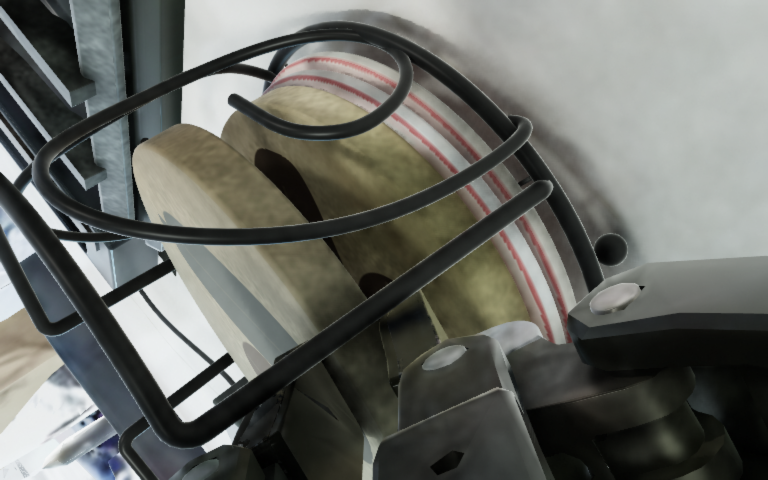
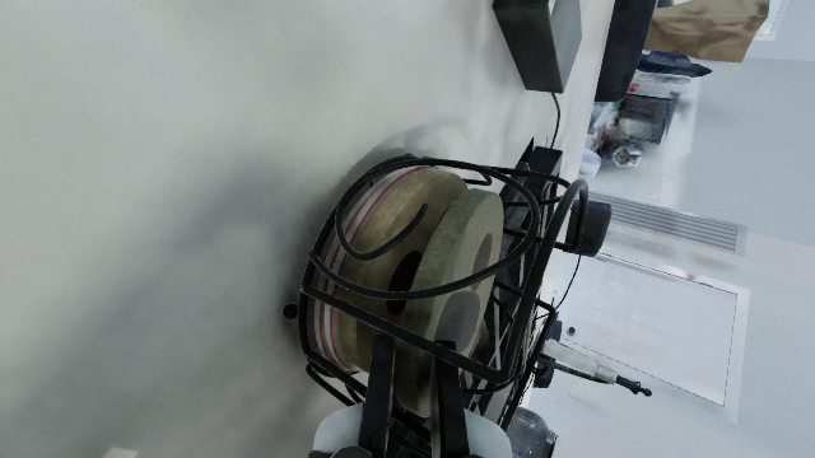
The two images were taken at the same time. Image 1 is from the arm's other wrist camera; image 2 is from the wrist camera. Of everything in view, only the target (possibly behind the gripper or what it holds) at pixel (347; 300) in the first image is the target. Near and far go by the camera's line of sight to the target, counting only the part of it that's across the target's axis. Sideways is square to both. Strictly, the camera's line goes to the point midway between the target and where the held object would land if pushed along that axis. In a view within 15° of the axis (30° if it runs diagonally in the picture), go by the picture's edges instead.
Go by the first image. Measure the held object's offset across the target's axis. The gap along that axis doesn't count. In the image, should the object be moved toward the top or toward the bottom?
Bottom
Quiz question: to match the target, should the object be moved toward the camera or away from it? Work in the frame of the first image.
Away from it
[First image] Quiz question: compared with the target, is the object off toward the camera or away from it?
Toward it
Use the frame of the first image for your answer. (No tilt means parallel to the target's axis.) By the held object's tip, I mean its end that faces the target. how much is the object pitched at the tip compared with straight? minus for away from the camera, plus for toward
+5°
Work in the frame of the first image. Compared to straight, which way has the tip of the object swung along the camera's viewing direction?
Toward the camera
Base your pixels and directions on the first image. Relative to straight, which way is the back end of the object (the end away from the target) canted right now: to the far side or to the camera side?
Far side
